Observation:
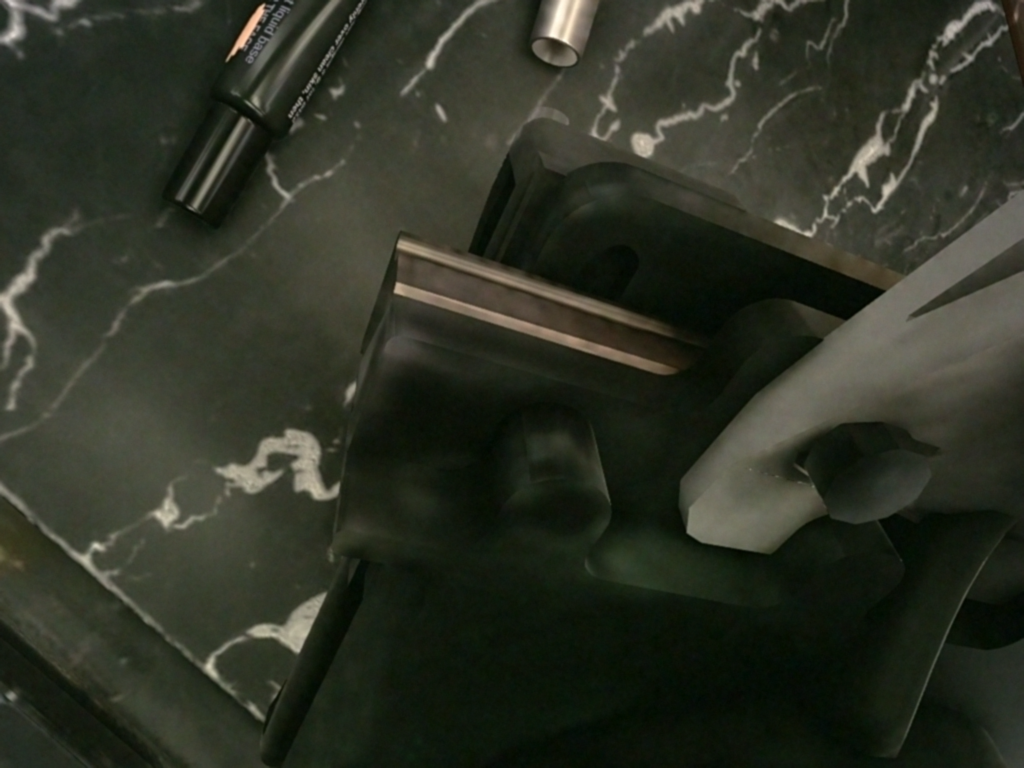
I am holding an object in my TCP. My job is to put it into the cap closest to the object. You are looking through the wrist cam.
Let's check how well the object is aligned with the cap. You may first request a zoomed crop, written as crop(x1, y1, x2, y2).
crop(480, 10, 640, 170)
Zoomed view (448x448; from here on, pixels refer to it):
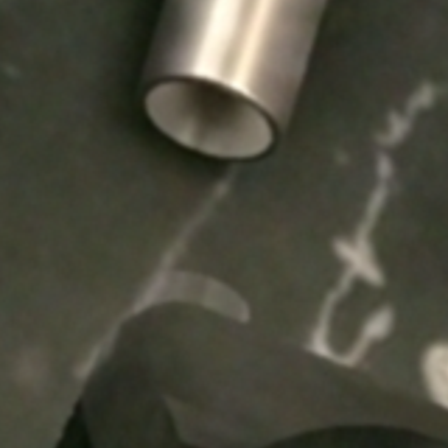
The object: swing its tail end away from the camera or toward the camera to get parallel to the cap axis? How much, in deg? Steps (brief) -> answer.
Leading end at (192, 303)
10 mm back along its center line: (167, 404)
If it were straight, that would be at (160, 407)
The difference has a component of 4.1 px toward the camera
At about 3.83 px/mm, that's 4.1 / 3.83 = 1.1 mm
Its tail end leans asin(1.1 / 10) = 6° that way, so its leading end points away from the camera
Answer: away, 6°
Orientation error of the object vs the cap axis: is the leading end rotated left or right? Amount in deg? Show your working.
Leading end at (192, 303)
10 mm back along its center line: (167, 404)
If it were straight, that would be at (160, 407)
The difference has a component of 5.7 px right
At about 11.07 px/mm, that's 5.7 / 11.07 = 0.5 mm
Its tail end leans asin(0.5 / 10) = 3° that way, so its leading end points left
Answer: left, 3°
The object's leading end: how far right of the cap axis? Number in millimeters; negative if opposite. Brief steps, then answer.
Leading end at (192, 303), cap at (208, 120)
Gap along the axis ≈ 16.5 mm
Pushed straight in, it lands at (245, 131)
Its miss has a component of 38.5 px right
Scale that way ≈ 11.0 px/mm
Offset = 38.5 / 11.0 = 3.5 mm
Answer: 3.5
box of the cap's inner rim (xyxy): [146, 82, 271, 156]
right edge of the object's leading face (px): (248, 319)
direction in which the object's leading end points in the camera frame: [0.23, -0.96, 0.13]
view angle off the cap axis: 64°
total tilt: 7°
